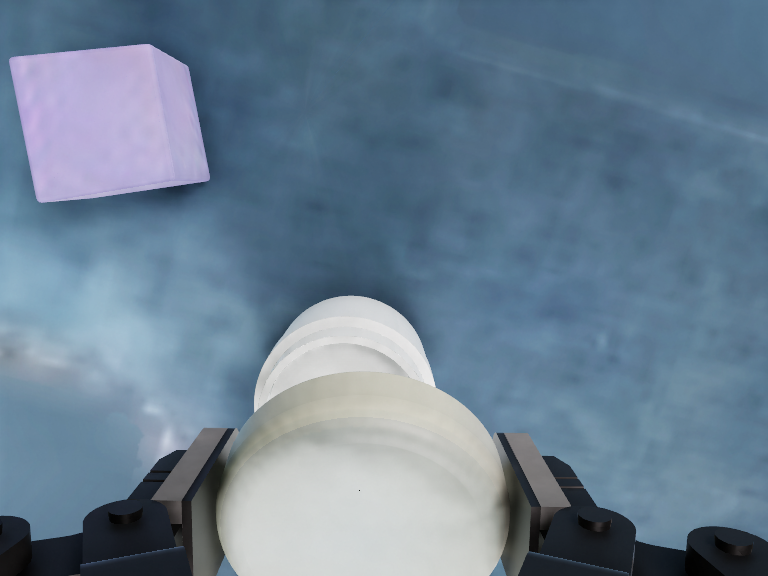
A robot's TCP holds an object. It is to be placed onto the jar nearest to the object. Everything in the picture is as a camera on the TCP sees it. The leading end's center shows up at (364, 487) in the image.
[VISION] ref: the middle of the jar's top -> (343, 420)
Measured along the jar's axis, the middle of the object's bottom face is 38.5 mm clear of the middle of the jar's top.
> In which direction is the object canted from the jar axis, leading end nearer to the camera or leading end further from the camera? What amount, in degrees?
16° nearer

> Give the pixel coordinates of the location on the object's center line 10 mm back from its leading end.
(363, 524)

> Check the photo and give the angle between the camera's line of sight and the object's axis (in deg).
41

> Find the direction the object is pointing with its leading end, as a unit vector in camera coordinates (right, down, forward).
[0.00, -0.43, 0.90]

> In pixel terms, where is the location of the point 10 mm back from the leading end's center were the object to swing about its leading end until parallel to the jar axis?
(363, 510)

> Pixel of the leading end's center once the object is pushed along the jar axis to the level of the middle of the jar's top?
(367, 421)
